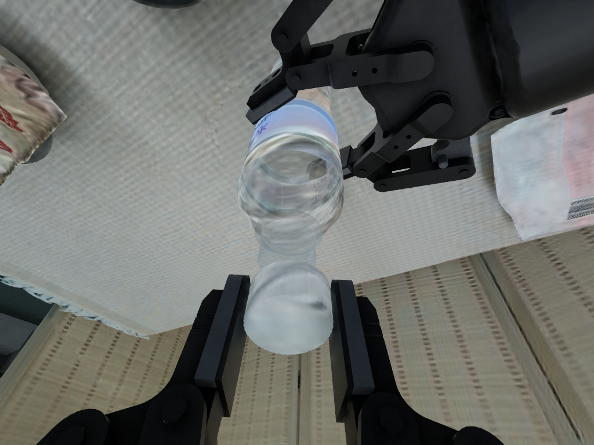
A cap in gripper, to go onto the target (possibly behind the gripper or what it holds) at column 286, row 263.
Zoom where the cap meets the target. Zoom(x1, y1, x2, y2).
zoom(190, 220, 380, 410)
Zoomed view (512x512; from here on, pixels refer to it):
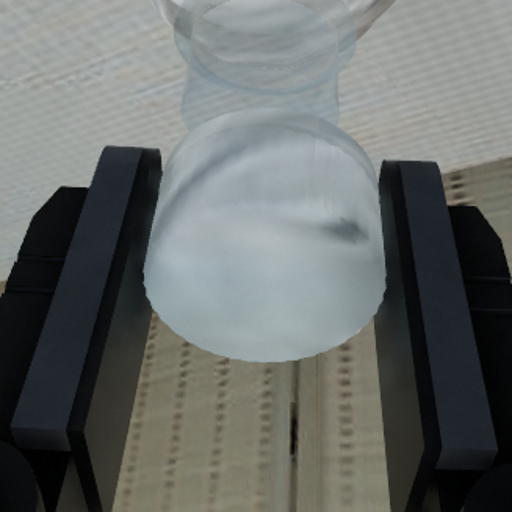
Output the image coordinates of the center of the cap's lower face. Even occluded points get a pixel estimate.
[269, 193]
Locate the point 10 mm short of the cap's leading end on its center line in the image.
[267, 250]
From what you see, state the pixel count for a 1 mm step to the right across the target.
6.4
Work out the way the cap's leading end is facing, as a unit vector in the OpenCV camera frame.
[0.01, -0.52, 0.86]
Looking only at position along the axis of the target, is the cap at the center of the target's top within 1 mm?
No
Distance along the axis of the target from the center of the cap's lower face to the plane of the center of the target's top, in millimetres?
14.9 mm
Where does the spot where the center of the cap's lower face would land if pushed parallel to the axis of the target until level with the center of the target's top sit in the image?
[275, 107]
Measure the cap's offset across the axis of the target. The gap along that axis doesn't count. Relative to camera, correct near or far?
Far
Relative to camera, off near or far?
Near
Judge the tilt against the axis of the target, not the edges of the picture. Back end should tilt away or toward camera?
away
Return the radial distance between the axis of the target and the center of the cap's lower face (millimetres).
3.7
